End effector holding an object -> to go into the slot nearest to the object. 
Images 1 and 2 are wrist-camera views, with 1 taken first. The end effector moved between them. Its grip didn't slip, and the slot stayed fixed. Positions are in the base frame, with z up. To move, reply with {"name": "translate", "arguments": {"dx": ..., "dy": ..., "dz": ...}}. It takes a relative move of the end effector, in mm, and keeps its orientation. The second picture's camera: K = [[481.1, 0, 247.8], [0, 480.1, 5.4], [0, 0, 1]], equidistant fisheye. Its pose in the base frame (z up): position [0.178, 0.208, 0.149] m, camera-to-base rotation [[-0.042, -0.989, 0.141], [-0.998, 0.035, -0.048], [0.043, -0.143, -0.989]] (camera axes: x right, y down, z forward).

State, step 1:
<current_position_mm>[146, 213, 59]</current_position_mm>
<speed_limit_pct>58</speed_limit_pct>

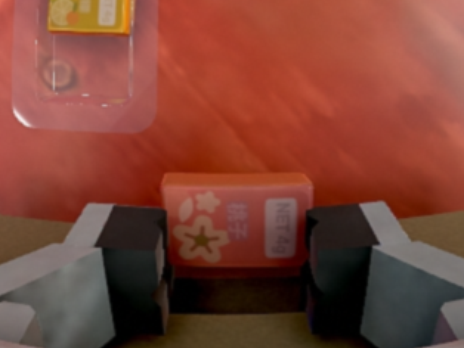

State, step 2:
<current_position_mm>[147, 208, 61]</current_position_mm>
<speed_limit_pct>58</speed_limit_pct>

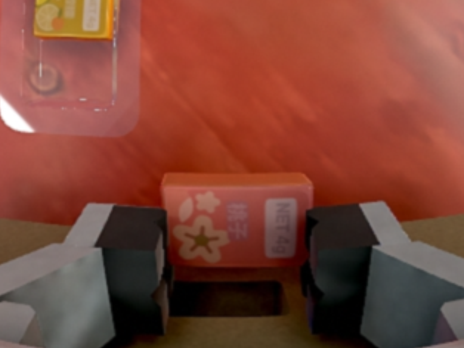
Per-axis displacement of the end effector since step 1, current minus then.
[1, -5, 2]

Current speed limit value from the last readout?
58%
